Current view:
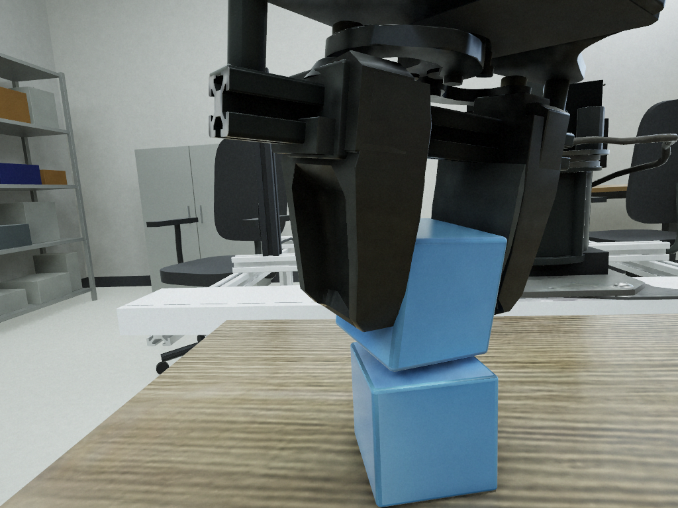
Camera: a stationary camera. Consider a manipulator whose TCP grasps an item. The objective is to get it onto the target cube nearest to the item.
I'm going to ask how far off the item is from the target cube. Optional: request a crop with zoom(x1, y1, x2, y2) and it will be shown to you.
zoom(240, 130, 570, 460)
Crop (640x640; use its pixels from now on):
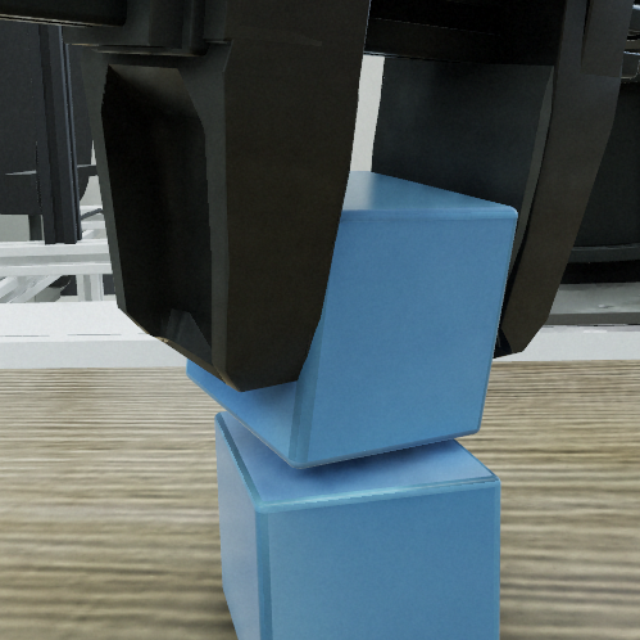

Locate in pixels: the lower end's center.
[325, 404]

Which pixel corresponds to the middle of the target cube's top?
[341, 440]

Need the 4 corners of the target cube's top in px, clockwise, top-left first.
[211, 410], [404, 391], [508, 478], [254, 507]

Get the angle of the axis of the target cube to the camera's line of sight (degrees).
67 deg

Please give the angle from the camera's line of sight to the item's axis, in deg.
66 deg

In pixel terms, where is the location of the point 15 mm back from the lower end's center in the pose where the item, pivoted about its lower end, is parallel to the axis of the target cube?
[322, 296]

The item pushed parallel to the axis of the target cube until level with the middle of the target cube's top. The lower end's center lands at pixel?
[325, 434]

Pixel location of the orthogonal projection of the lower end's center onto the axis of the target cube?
[340, 410]

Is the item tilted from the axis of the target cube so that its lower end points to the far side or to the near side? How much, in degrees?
Far side, 3 deg

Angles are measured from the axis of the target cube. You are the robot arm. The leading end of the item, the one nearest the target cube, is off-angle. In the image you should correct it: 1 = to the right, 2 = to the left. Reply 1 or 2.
1

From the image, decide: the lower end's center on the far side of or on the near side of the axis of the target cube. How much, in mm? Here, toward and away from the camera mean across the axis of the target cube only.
Far side, 2 mm

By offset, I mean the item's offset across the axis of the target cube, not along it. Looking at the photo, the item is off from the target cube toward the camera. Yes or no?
No

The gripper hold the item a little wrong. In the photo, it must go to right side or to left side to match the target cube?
Right side

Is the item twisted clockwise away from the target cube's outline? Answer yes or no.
No
